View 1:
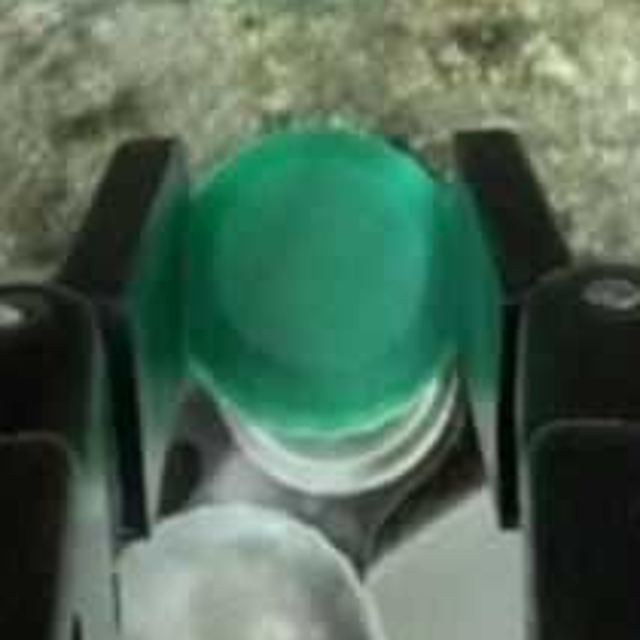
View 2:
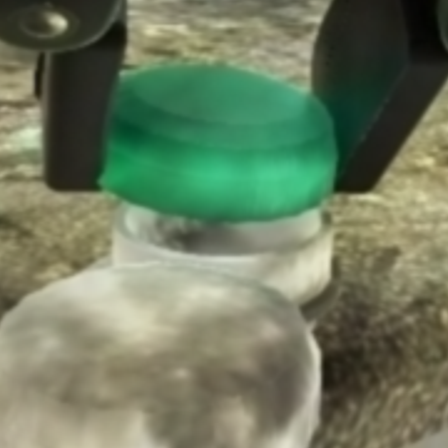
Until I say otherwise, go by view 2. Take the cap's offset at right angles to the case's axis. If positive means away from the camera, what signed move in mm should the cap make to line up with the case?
-6 mm

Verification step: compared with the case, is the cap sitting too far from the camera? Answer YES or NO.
YES

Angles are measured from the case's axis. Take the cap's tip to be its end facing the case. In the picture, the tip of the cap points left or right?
left

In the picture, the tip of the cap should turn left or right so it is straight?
right

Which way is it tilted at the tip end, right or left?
left

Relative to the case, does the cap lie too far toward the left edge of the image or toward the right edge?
It lies too far toward the left edge.

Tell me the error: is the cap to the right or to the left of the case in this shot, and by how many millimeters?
To the left, 2 millimeters

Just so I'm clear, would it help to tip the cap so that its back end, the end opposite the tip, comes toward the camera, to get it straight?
No

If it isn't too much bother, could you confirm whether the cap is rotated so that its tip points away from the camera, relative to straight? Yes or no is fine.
Yes
